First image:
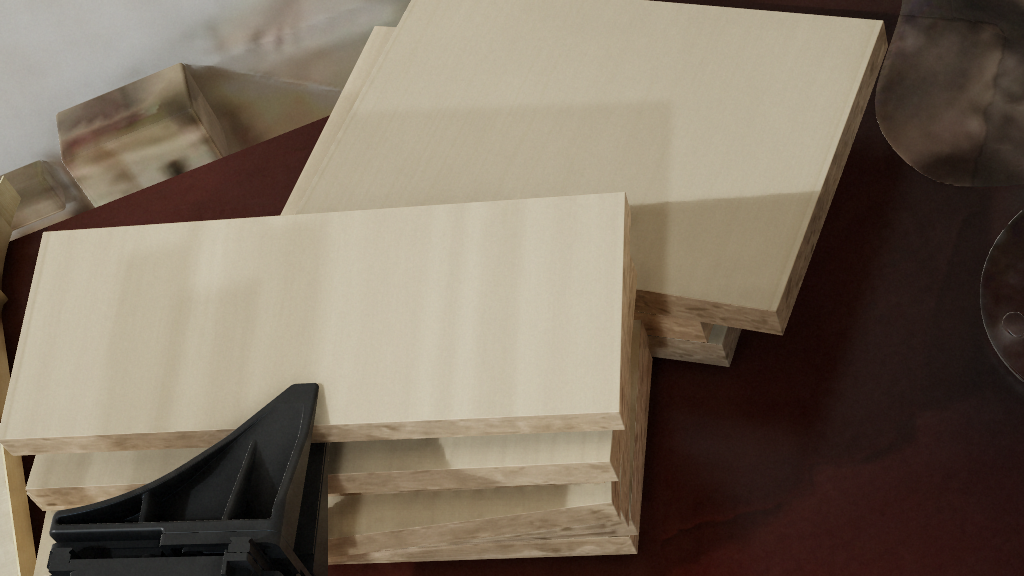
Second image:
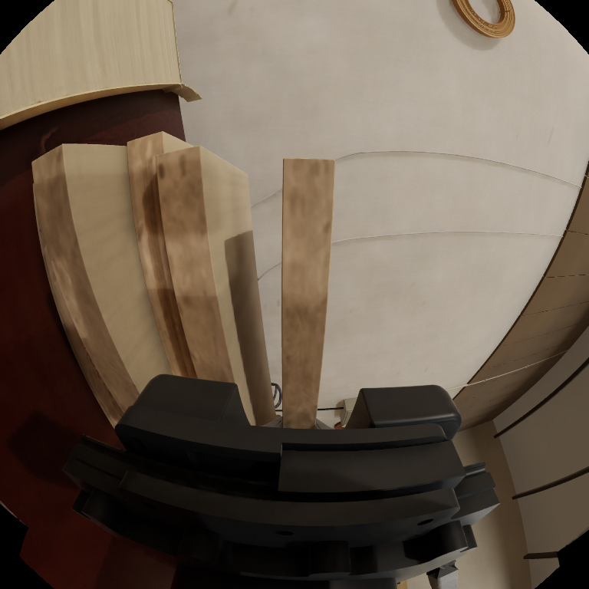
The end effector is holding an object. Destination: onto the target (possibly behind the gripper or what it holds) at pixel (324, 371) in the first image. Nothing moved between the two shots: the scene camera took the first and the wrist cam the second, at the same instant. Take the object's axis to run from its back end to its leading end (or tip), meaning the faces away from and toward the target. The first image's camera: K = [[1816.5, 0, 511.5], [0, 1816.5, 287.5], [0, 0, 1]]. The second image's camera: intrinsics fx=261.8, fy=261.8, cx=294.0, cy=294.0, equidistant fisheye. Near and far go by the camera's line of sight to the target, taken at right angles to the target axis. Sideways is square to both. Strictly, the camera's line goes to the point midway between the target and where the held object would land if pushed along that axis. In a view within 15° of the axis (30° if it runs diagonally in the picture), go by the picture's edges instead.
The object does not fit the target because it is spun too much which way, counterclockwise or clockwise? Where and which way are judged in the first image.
counterclockwise

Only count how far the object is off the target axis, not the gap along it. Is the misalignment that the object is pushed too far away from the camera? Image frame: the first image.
Yes

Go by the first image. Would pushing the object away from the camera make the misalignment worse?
Yes

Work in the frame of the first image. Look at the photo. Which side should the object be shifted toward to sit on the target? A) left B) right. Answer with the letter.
A

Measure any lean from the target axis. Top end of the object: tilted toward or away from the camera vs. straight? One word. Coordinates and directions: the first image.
toward

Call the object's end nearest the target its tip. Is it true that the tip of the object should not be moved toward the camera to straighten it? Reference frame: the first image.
No

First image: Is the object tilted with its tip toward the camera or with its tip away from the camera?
It's tilted 7° with its tip away from the camera.
